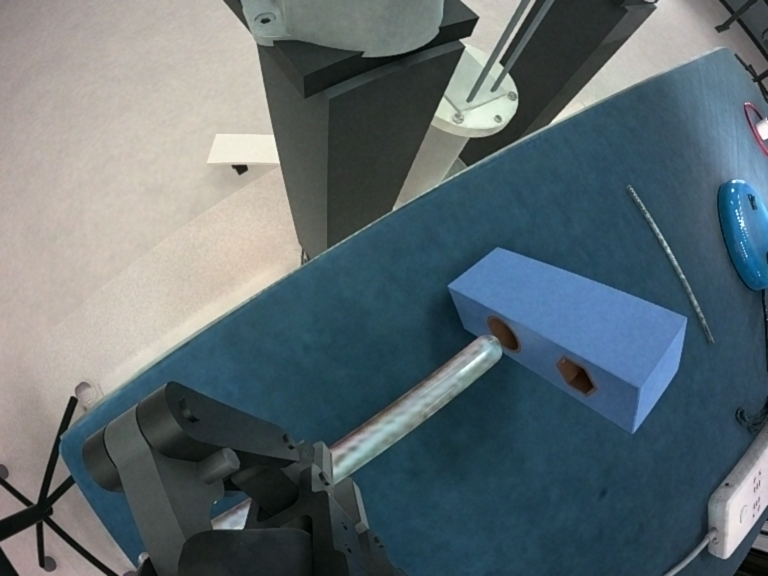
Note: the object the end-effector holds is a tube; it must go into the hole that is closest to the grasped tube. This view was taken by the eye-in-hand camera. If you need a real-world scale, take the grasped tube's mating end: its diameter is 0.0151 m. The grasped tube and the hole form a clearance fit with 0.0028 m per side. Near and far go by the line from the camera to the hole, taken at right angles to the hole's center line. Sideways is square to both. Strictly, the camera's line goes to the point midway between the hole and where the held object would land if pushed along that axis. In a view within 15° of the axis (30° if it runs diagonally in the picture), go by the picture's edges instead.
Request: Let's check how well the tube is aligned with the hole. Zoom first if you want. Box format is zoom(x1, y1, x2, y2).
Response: zoom(420, 290, 560, 430)
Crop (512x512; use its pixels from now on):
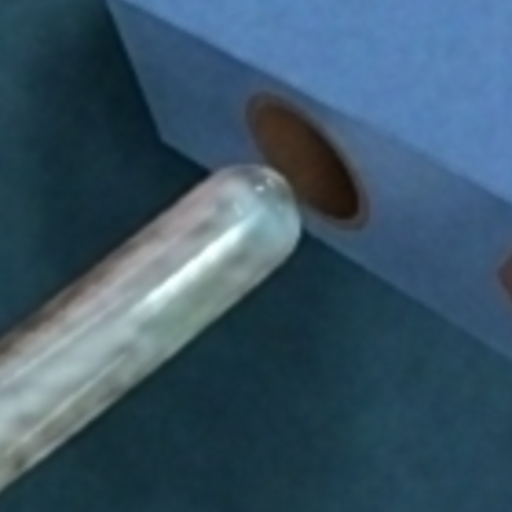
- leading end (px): [283, 187]
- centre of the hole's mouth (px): [306, 163]
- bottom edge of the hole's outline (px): [353, 218]
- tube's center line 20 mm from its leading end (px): [177, 275]
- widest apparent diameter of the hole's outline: 146 px
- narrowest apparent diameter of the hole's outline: 58 px
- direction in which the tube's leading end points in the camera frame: [0.80, -0.52, 0.29]
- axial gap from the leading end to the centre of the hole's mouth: 6.2 mm
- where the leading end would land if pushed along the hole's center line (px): [314, 160]
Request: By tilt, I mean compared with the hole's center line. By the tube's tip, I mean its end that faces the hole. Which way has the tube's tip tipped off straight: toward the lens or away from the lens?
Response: Away from the lens, by 5°.
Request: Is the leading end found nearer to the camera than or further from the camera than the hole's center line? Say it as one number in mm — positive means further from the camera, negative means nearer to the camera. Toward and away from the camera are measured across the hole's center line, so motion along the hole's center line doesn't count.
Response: -3.0
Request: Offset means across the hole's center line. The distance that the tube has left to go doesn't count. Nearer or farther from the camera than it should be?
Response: nearer
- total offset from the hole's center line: 3.0 mm
